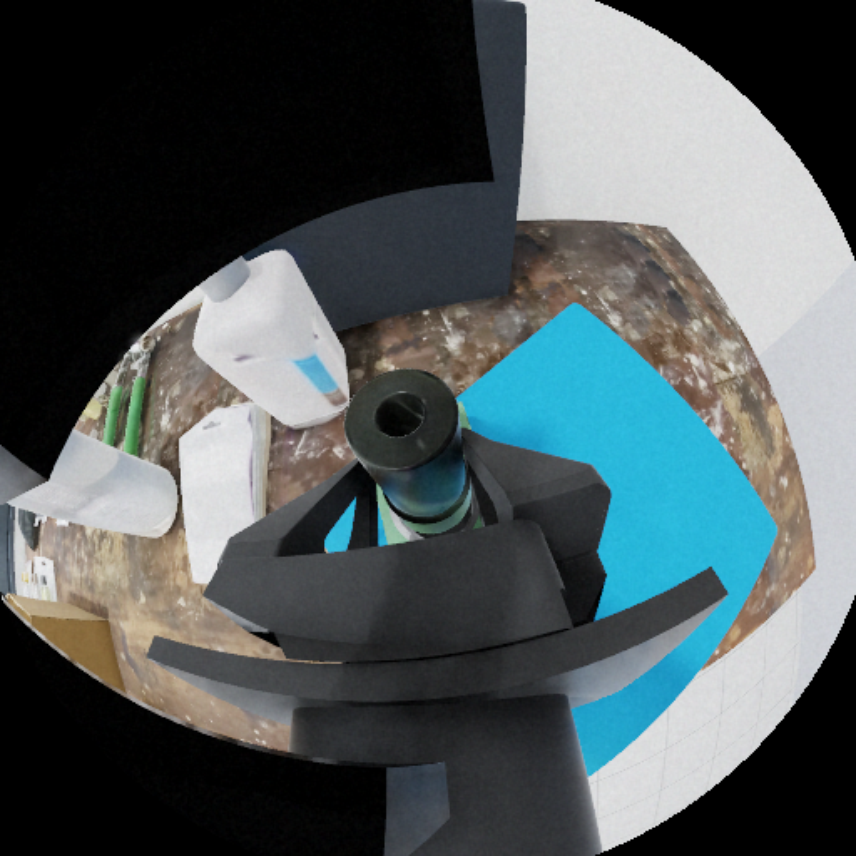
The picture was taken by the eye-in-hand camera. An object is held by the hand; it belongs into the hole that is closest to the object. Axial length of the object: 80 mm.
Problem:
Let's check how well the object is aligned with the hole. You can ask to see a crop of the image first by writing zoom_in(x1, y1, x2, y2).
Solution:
zoom_in(370, 400, 560, 590)
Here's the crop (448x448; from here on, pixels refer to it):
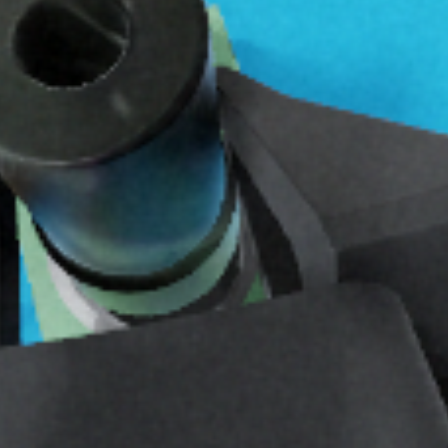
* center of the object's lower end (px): [144, 222]
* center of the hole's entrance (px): [152, 238]
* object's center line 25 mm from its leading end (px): [129, 183]
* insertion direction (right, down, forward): [0.09, 0.35, 0.93]
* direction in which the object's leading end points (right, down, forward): [0.13, 0.51, 0.85]
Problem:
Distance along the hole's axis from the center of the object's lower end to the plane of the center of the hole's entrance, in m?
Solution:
Can't tell exactly when looking along the axis: about 0.006 to 0.026 m. A look from the side would help.
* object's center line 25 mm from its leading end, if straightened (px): [134, 204]
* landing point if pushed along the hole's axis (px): [149, 229]
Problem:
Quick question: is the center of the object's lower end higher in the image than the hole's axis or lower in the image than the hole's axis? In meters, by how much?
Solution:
higher, 0.002 m
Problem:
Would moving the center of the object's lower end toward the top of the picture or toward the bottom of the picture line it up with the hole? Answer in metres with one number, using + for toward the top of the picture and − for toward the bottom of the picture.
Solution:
-0.002
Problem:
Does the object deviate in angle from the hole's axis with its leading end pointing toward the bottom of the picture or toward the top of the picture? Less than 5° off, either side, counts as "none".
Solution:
down
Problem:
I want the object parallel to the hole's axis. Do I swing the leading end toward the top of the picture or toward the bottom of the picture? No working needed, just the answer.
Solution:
up
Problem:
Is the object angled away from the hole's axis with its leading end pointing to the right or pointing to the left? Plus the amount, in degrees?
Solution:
right, 2°
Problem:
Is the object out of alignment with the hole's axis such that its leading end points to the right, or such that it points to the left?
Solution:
right
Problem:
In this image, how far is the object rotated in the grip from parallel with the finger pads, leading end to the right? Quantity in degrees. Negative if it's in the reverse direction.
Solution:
-1
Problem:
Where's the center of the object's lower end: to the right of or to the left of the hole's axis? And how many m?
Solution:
left, 0.001 m
